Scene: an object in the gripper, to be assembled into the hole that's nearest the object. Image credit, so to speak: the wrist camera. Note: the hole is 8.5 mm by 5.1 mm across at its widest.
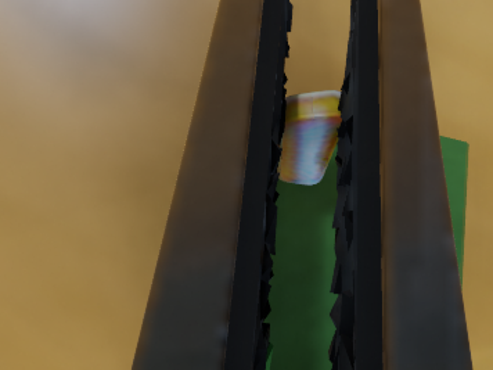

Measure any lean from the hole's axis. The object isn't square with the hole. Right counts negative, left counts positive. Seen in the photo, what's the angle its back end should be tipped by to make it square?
-3.7°

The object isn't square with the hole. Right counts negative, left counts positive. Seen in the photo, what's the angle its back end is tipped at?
3.7°

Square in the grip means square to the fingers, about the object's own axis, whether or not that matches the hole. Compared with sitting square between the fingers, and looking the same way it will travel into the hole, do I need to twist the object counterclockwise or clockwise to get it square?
clockwise

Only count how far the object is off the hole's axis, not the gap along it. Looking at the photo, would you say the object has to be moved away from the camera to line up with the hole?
No

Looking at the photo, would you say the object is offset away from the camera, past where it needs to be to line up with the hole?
Yes

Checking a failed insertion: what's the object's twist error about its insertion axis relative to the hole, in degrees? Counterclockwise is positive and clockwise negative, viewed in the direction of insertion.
10.6°

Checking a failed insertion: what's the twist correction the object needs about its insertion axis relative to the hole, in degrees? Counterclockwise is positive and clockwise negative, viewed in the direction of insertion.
-10.6°

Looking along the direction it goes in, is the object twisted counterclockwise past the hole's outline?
Yes.
